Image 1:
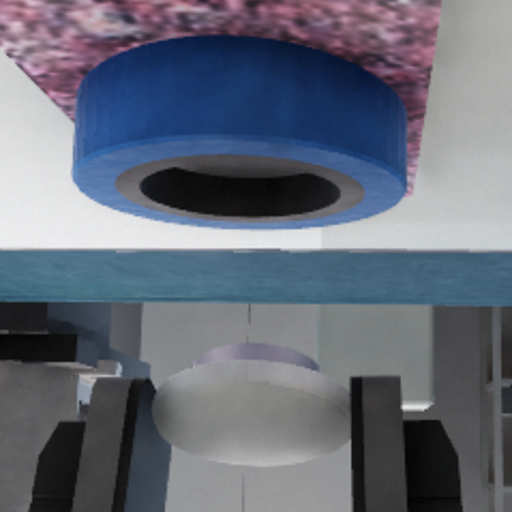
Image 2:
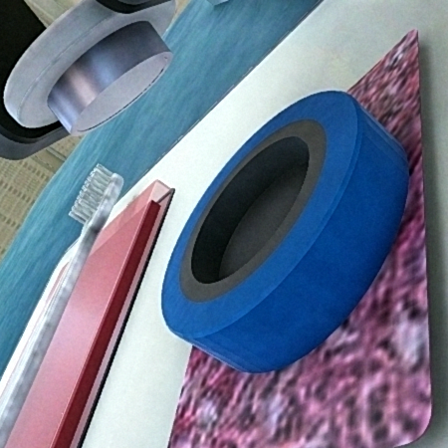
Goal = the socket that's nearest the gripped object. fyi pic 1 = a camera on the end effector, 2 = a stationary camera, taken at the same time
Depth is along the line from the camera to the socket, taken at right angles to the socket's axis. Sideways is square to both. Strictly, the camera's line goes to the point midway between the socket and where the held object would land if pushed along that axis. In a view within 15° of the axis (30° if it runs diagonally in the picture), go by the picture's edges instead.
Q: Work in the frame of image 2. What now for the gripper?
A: Swing the gripped object's rear end 16° down in the image and 17° closer to the camera, pivoting on its leading end. Move the gripped object 2 mm down in the image and 2 mm farther from the camera. Then push it straight in.

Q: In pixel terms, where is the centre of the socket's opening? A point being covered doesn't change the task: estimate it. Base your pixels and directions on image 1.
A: (240, 193)

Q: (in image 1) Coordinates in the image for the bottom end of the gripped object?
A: (256, 375)

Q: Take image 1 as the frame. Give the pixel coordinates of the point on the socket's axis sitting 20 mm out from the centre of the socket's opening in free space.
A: (236, 324)

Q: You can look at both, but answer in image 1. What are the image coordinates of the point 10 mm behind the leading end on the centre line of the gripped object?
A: (253, 438)

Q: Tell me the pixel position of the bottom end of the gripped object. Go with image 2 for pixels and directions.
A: (122, 95)

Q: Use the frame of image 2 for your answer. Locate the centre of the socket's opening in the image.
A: (244, 208)

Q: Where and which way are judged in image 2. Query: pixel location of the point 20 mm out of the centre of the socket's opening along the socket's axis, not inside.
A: (151, 138)

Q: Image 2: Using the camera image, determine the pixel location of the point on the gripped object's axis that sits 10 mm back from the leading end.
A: (78, 37)

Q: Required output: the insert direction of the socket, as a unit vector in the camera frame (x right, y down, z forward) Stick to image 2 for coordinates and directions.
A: [0.76, 0.50, 0.42]

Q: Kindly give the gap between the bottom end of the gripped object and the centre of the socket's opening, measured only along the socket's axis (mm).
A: 27 mm

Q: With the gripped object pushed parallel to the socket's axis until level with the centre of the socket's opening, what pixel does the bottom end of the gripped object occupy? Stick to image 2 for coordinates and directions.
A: (257, 200)

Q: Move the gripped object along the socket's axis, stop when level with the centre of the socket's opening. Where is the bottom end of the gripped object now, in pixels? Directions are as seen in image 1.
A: (261, 193)

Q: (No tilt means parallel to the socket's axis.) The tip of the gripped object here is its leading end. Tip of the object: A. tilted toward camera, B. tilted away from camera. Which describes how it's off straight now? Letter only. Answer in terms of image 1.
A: B
